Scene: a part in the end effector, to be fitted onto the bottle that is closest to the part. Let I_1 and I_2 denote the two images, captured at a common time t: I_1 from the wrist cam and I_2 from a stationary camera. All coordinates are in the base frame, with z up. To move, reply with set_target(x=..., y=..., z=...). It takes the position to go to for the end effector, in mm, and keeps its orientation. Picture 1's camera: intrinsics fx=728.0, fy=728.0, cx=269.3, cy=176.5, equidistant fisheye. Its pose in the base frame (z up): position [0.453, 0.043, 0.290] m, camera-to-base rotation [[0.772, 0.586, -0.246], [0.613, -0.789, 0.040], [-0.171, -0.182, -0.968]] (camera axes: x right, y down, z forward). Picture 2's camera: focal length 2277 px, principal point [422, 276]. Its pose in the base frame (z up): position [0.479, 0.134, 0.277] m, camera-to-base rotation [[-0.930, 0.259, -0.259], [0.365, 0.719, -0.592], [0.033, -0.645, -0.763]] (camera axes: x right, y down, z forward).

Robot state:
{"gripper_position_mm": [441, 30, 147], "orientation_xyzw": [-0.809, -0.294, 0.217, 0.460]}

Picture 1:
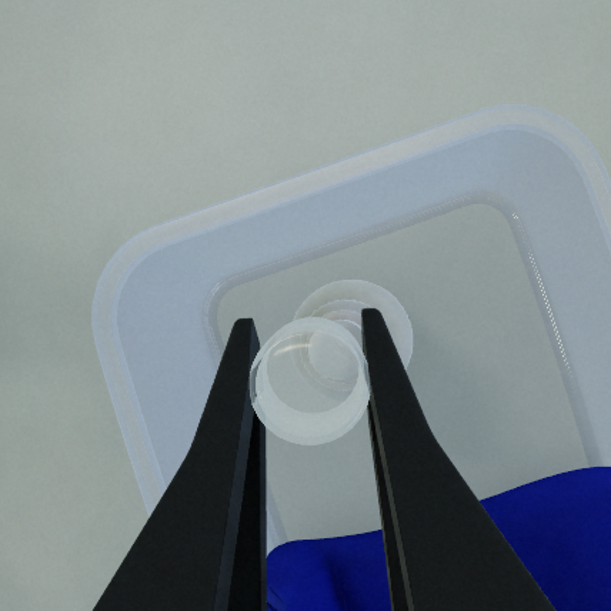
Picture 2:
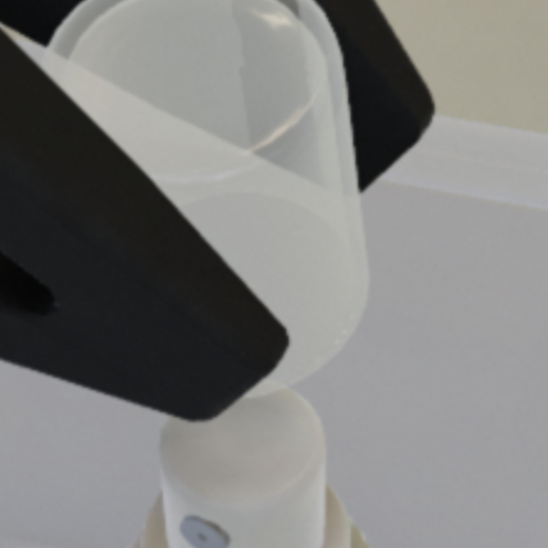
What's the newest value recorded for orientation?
[-0.809, -0.294, 0.217, 0.460]

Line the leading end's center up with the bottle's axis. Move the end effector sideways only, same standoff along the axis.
set_target(x=442, y=35, z=147)
